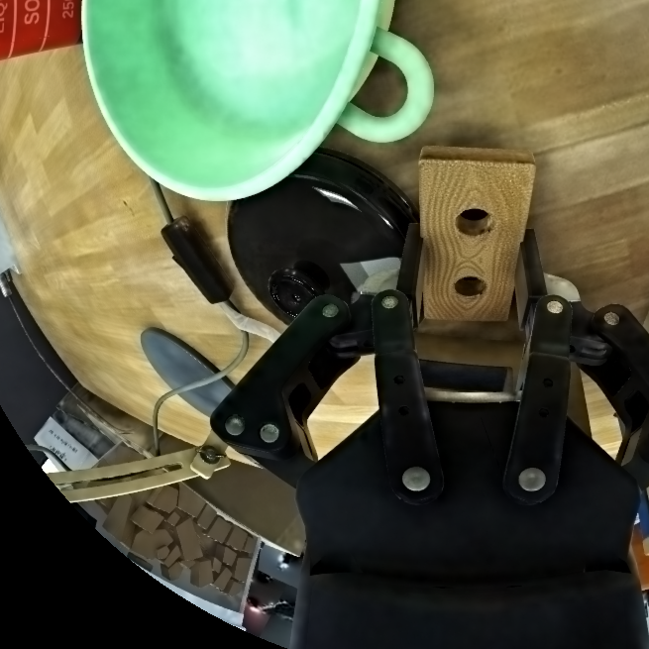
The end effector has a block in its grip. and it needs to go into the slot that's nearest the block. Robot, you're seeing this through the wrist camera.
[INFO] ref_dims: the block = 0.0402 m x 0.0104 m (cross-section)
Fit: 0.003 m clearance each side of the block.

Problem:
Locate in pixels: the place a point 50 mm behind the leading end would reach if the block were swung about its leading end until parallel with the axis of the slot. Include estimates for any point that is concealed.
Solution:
x=471, y=227

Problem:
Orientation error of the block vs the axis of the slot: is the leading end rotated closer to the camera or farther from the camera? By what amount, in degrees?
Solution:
Farther, 10 degrees

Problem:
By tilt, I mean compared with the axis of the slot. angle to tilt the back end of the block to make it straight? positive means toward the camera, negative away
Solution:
-10°

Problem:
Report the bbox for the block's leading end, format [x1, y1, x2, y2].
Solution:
[424, 303, 507, 322]

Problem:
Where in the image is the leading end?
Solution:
x=466, y=313

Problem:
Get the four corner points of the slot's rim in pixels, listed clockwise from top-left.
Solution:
x=419, y=360, x=507, y=368, x=507, y=392, x=413, y=383

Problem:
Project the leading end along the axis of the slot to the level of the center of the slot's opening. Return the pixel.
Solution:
x=463, y=352

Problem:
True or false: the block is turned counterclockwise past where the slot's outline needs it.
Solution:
True

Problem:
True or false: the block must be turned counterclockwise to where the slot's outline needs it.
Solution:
False

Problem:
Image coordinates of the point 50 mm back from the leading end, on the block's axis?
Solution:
x=471, y=239

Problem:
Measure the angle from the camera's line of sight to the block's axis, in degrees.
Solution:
37 degrees

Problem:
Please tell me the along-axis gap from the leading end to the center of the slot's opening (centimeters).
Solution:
3.04 cm

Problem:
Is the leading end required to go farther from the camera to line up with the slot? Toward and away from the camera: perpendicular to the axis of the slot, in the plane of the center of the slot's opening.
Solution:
No

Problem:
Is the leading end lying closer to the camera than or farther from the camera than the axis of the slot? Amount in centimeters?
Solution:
Farther, 1.75 cm

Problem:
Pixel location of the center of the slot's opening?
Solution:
x=461, y=377
